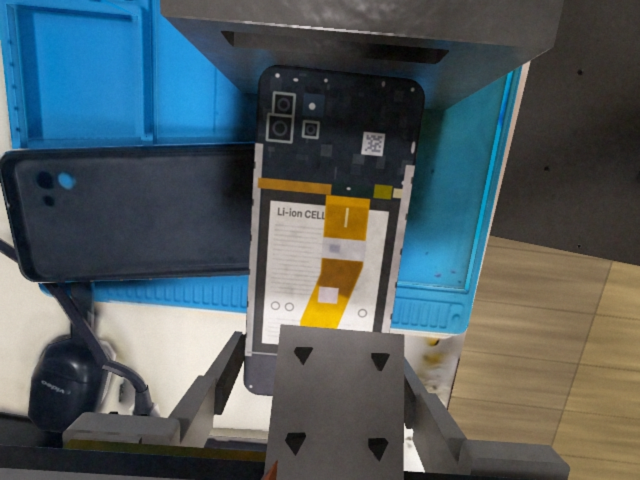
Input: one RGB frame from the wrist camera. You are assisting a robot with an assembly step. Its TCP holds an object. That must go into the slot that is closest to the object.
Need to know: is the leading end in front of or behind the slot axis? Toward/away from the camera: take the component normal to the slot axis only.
Behind
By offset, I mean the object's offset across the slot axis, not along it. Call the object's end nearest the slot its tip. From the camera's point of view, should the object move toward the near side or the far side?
Toward the near side.
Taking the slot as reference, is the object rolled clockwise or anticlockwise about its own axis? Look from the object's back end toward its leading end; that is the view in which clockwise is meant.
Clockwise
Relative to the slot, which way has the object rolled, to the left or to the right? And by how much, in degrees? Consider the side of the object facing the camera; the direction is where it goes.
2° right
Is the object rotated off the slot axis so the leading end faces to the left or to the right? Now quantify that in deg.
0°
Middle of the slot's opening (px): (334, 48)
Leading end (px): (343, 74)
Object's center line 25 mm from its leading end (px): (337, 133)
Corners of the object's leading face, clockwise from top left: (268, 63), (419, 79), (413, 84), (270, 69)
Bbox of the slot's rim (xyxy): [219, 30, 450, 64]
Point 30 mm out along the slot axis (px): (326, 134)
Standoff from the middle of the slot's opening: 1.0 mm
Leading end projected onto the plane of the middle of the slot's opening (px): (343, 71)
